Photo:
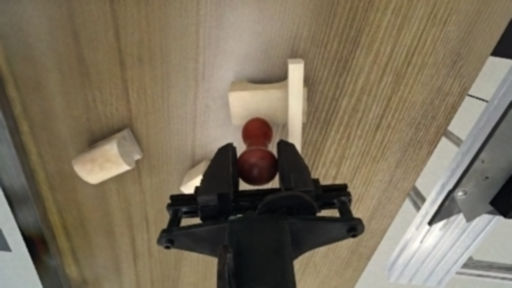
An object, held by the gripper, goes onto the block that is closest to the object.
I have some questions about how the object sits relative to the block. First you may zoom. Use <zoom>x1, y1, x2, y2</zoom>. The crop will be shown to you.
<zoom>190, 50, 320, 180</zoom>
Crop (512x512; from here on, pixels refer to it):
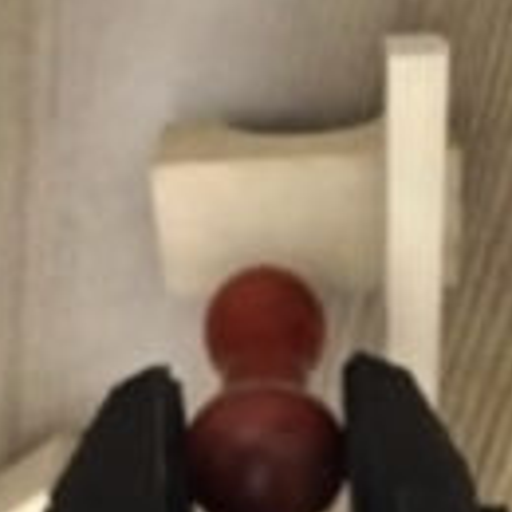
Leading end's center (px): (265, 312)
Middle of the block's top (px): (268, 230)
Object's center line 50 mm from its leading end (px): (265, 469)
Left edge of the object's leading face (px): (209, 310)
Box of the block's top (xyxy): [147, 151, 381, 302]
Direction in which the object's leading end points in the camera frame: [0.01, -0.56, 0.83]
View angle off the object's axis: 31°
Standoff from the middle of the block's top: 5 mm
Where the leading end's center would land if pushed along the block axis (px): (265, 302)

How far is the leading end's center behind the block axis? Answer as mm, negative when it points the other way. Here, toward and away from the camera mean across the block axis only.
16

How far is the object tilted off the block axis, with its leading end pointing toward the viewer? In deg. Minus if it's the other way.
4

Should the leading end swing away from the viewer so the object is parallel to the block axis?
Yes

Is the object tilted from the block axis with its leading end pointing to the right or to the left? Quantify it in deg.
Left, 1°

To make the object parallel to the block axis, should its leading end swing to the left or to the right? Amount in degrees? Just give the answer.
Right, 1°
